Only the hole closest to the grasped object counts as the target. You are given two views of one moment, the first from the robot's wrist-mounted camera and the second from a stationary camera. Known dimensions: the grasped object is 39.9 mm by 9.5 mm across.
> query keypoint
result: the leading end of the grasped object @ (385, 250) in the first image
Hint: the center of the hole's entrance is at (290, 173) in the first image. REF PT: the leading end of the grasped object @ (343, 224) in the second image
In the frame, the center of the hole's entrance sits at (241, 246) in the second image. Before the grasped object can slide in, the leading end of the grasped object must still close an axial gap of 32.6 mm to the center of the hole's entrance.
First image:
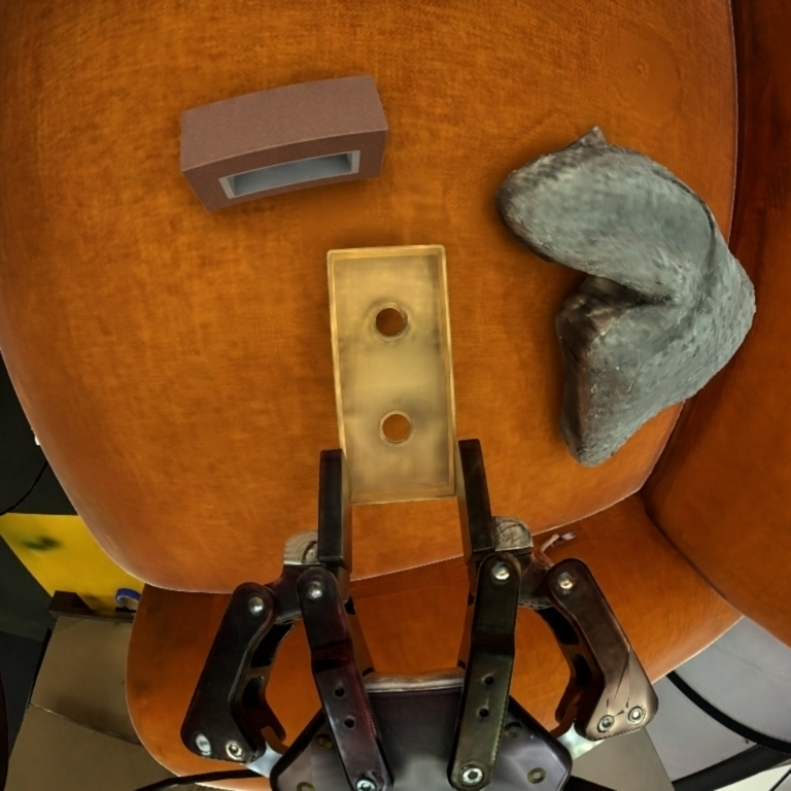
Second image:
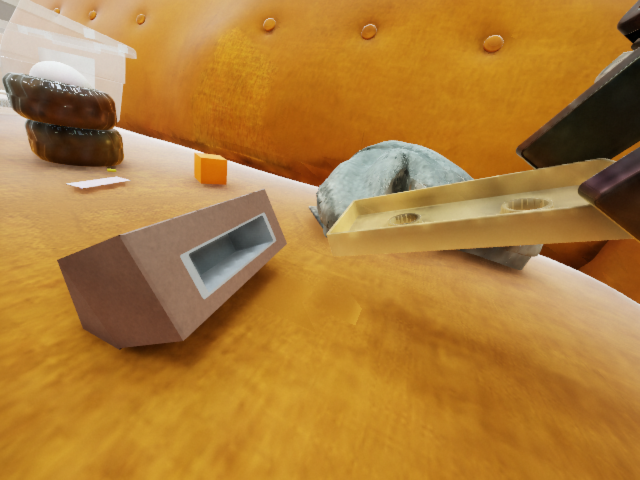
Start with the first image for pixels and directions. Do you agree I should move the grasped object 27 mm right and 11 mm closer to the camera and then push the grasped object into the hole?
No. That move goes the wrong way. Swing the grasped object's back end 9° right and 5° closer to the camera, pivoting on its leading end. Turn it 5° clockwise, as seen from its back end. Shift the grasped object 27 mm left and 11 mm closer to the camera. Then slide it straight in.
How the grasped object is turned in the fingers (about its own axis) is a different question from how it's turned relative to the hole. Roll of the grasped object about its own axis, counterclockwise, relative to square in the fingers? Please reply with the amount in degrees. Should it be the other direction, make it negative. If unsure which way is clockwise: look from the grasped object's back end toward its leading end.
-3
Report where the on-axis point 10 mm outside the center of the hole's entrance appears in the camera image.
(294, 196)
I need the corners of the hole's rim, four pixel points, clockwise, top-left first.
(226, 177), (352, 152), (351, 172), (234, 196)
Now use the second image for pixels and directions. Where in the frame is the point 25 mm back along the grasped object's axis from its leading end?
(403, 217)
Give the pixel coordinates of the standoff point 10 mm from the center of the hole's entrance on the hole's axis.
(263, 239)
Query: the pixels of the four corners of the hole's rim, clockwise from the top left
(188, 254), (262, 215), (273, 241), (208, 292)
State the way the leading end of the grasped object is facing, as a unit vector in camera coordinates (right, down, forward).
[-0.89, 0.09, 0.45]
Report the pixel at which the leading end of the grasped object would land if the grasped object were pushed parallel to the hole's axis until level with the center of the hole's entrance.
(281, 241)
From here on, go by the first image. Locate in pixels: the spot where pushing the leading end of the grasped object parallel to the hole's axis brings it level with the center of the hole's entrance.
(367, 174)
